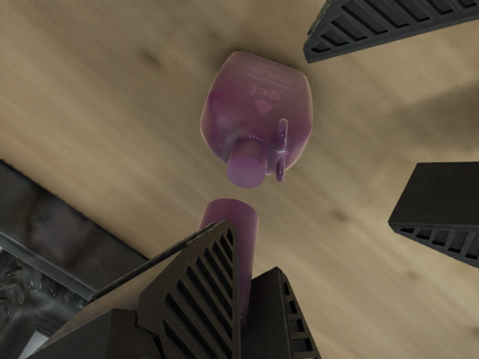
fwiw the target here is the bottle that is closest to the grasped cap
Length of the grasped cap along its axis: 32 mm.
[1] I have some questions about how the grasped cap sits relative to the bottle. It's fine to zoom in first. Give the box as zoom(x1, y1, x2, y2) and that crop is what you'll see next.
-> zoom(160, 130, 290, 260)
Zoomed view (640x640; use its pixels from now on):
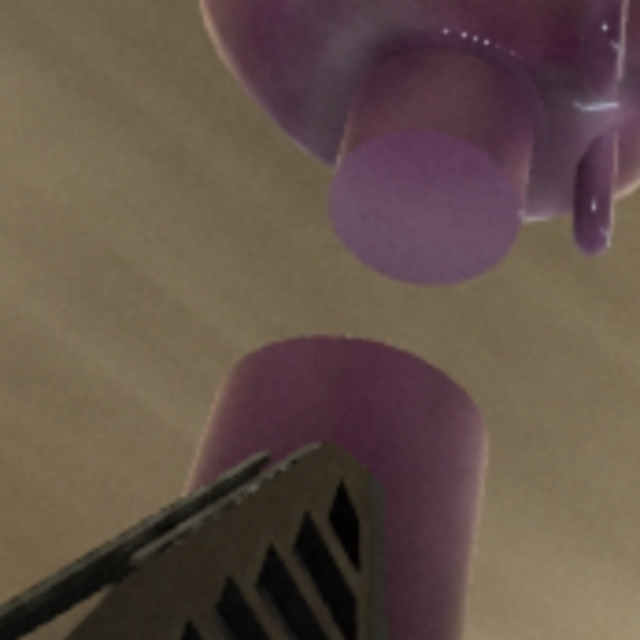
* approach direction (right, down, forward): [0.13, -0.60, 0.79]

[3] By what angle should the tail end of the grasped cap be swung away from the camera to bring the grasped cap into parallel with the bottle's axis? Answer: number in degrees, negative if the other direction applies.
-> -9

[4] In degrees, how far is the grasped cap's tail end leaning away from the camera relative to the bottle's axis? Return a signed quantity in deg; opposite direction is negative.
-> 9
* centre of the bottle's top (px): (424, 209)
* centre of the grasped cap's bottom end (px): (353, 420)
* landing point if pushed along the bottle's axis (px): (391, 244)
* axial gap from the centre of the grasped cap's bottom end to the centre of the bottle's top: 16.1 mm
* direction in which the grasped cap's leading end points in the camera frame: [0.16, -0.71, 0.68]

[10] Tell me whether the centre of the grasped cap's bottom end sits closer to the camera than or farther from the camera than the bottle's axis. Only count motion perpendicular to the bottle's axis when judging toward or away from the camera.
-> farther

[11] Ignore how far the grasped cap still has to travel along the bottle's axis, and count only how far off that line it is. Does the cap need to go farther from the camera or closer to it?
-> Closer to the camera, by 3.1 mm.

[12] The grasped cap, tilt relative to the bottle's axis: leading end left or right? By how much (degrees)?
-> 1° right
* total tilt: 9°
